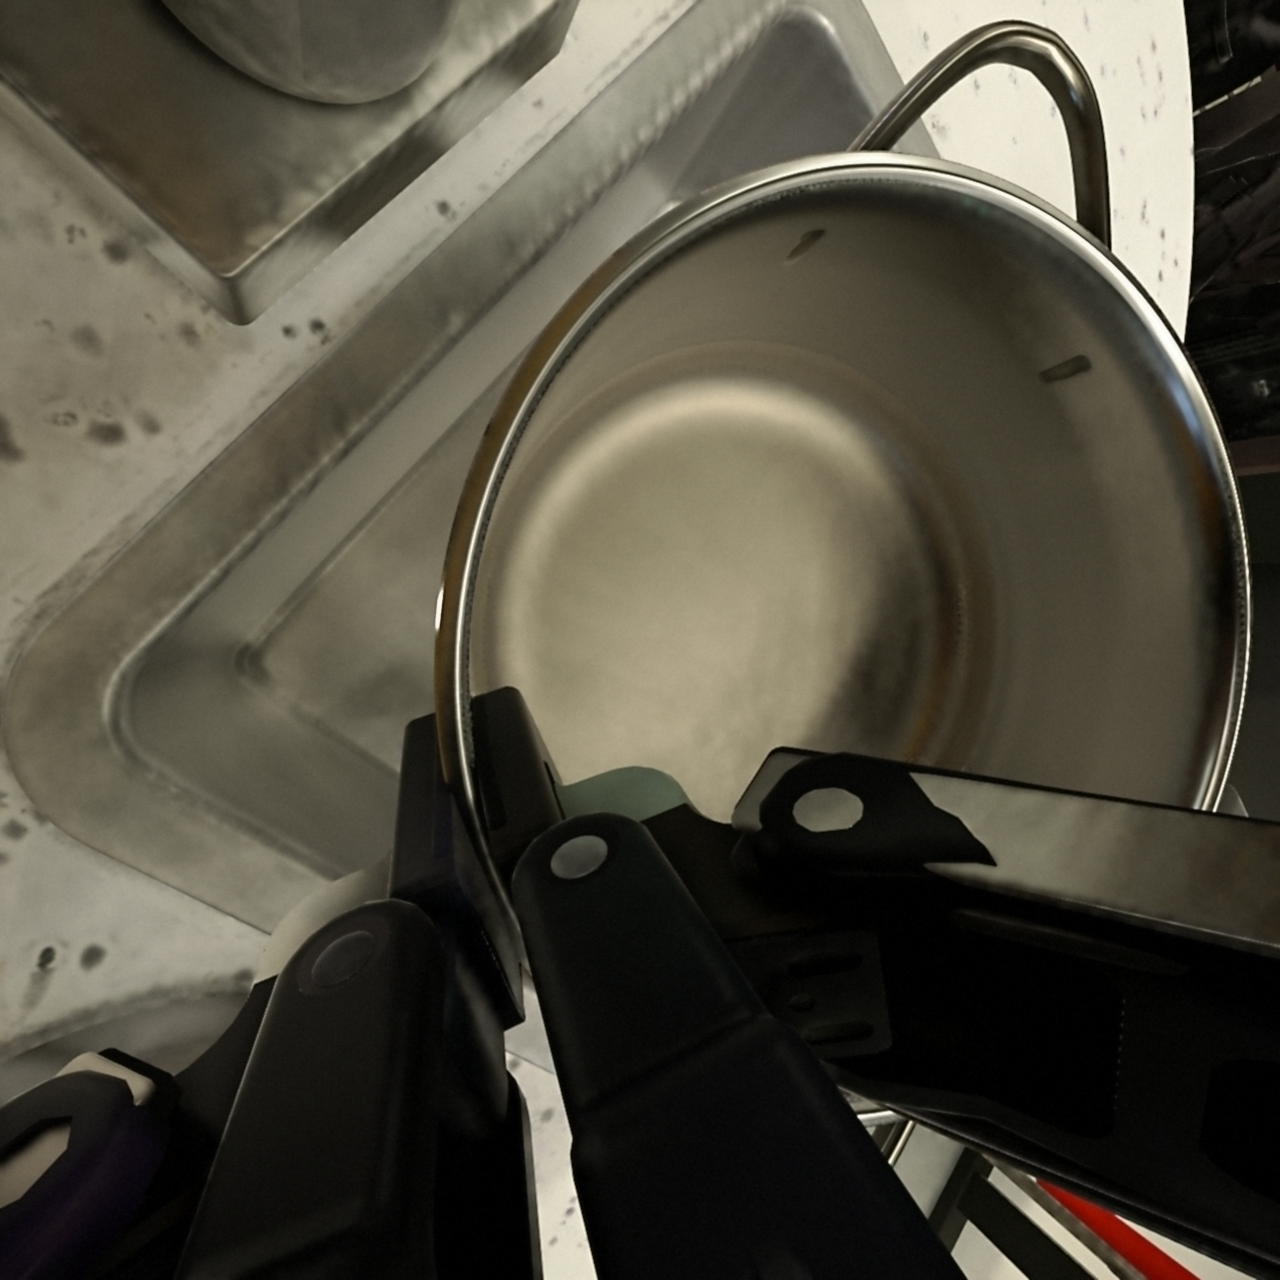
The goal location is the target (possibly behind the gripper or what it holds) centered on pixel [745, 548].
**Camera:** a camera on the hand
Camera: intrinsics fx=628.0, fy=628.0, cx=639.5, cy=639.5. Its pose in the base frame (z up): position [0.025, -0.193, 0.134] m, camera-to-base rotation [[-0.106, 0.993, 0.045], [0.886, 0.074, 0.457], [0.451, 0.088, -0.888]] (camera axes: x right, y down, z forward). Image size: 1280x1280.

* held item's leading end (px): (734, 635)
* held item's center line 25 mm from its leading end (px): (793, 644)
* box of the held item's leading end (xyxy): [502, 398, 921, 860]
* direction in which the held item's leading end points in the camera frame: [-0.30, -0.07, 0.95]
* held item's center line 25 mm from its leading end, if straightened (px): (810, 646)
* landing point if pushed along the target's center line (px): (701, 631)

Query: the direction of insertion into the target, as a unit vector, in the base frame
[0.00, 0.00, -1.00]

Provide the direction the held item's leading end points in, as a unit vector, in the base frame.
[0.00, 0.16, -0.99]

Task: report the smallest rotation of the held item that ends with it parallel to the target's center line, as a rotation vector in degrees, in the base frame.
[-9, 0, 0]

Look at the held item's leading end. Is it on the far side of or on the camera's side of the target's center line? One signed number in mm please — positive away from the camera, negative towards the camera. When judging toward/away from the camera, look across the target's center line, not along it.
-12.3

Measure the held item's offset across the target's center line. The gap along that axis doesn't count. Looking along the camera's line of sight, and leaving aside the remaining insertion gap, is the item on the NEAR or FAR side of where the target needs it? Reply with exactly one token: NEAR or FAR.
NEAR

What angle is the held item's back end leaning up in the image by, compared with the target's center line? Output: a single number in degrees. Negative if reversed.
1

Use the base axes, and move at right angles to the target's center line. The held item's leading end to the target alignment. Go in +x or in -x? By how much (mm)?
22.0 mm -x

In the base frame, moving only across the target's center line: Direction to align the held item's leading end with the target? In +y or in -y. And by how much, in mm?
10.4 mm +y

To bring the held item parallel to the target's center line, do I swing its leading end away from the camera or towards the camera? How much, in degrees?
9° towards
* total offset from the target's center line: 24.3 mm
